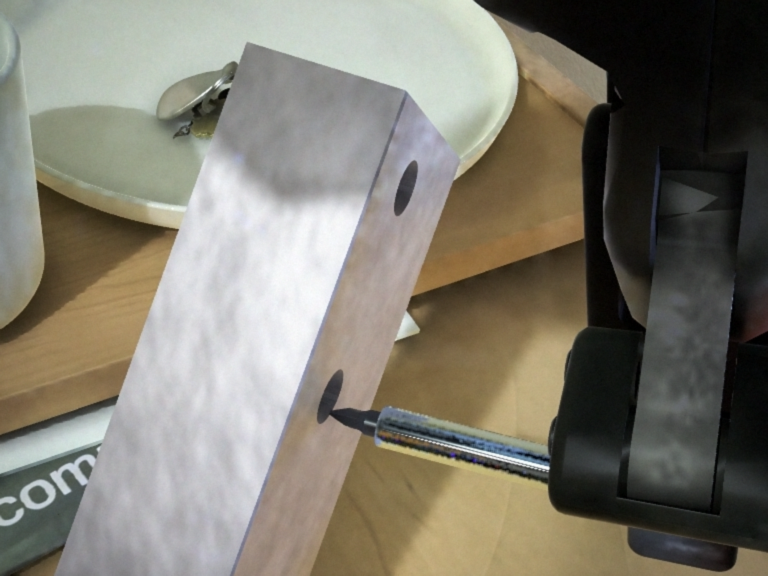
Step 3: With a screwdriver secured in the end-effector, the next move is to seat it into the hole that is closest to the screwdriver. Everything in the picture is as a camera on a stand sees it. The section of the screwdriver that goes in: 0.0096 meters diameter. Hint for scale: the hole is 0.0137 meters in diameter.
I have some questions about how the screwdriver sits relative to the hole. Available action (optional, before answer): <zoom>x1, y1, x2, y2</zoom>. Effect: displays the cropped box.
<zoom>270, 340, 470, 540</zoom>
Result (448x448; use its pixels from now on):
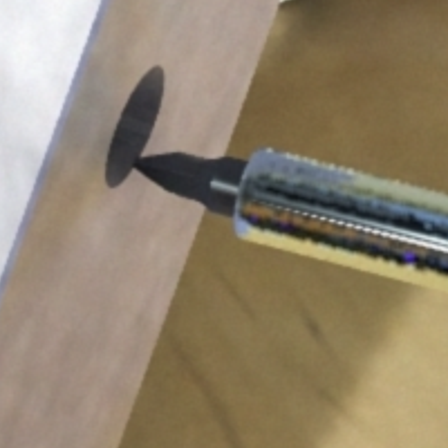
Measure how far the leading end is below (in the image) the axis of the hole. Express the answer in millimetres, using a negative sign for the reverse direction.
3
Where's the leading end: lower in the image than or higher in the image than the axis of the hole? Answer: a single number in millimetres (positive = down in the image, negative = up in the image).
3
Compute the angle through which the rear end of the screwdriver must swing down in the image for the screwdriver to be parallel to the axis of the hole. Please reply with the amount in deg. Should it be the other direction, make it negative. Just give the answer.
7.6
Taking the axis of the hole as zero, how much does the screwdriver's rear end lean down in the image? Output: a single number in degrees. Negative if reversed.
-7.6
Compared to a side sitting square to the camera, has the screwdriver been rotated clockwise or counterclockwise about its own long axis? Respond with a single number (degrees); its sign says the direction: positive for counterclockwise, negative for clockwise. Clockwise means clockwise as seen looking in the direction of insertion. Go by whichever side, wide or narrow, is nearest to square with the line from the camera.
-1.7
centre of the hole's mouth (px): [135, 126]
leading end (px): [134, 162]
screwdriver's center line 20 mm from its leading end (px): [316, 209]
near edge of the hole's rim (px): [119, 119]
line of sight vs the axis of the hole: 74.6 degrees
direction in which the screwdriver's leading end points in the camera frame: [-0.94, -0.20, 0.28]
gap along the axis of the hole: 1 mm
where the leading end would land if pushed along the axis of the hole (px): [122, 158]
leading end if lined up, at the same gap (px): [147, 131]
